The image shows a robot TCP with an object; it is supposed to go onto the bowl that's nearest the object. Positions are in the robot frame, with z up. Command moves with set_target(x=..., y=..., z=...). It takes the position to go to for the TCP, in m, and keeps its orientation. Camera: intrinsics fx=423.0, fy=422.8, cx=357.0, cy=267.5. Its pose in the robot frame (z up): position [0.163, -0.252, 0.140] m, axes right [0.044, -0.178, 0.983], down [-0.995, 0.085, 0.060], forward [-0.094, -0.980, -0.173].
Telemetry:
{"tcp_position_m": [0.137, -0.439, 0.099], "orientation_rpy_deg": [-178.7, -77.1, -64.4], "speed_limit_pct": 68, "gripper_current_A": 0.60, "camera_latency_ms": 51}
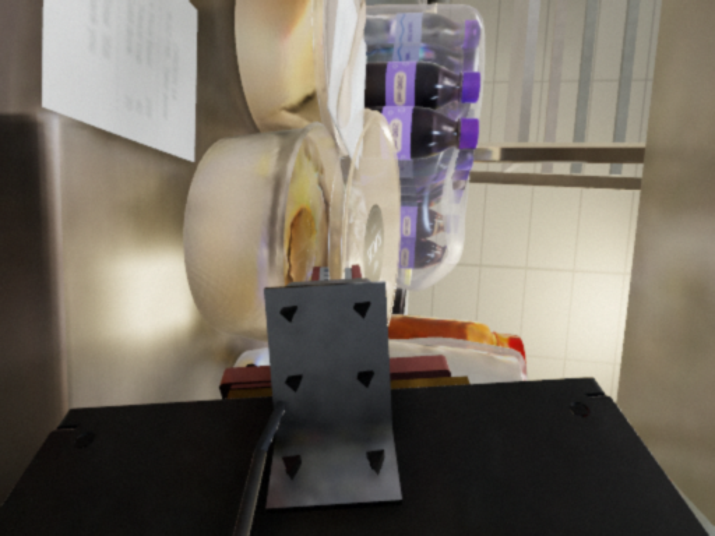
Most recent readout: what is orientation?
[-178.7, -77.1, -64.4]
